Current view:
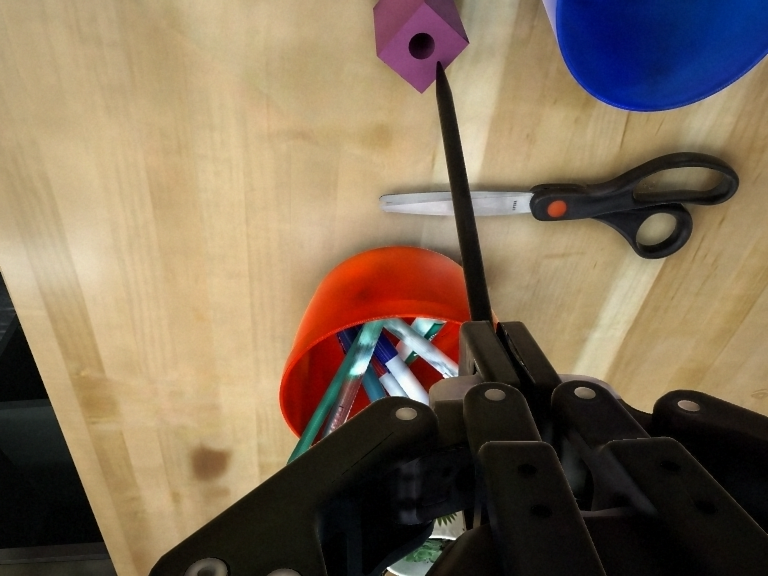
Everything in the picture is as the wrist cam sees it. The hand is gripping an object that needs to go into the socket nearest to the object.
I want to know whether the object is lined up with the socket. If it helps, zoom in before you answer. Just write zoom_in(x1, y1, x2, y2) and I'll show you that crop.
zoom_in(390, 10, 490, 110)
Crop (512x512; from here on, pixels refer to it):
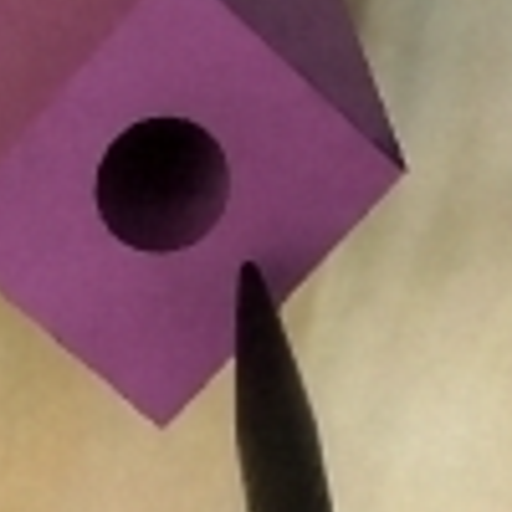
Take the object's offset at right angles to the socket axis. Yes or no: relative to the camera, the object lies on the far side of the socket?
Yes
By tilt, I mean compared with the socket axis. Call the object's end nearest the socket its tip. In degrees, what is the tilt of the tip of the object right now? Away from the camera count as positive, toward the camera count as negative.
-11°
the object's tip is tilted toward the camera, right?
yes
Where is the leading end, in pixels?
[248, 270]
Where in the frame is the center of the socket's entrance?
[162, 185]
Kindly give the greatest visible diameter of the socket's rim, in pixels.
141 px
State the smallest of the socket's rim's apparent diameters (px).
132 px
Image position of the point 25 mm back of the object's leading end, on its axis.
[282, 469]
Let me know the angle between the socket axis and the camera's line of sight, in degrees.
21°
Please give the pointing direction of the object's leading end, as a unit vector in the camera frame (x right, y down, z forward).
[-0.05, -0.80, 0.60]
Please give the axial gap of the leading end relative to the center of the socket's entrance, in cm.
0.05 cm
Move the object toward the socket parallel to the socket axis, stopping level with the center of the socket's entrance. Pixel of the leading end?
[248, 267]
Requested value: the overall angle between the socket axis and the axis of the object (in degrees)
11°
